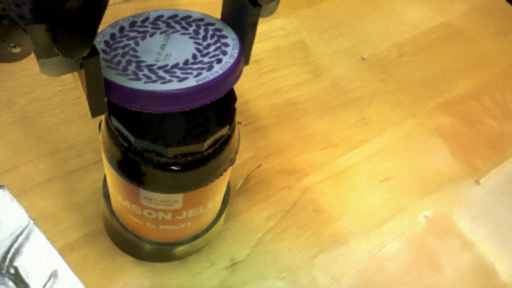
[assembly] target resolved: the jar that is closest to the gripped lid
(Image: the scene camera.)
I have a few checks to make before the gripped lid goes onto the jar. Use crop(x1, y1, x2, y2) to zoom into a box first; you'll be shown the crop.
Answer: crop(30, 0, 310, 280)
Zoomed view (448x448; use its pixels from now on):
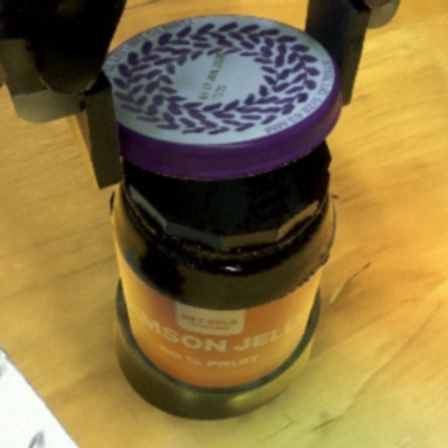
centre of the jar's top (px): (229, 148)
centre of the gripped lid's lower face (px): (221, 102)
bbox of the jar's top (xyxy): [122, 73, 330, 236]
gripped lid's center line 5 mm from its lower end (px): (219, 86)
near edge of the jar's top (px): (225, 237)
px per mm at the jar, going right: 3.5
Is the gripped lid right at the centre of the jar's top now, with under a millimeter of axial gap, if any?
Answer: no
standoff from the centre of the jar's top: 15.6 mm
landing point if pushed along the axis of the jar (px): (220, 137)
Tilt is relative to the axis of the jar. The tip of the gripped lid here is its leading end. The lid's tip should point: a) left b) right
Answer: a
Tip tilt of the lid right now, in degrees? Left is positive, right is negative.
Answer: -8°
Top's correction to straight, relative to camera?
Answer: 14° toward the camera.
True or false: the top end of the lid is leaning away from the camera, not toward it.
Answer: True
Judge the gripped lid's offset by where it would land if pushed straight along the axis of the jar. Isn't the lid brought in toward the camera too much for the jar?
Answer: No
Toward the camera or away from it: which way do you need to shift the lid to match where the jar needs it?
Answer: Toward
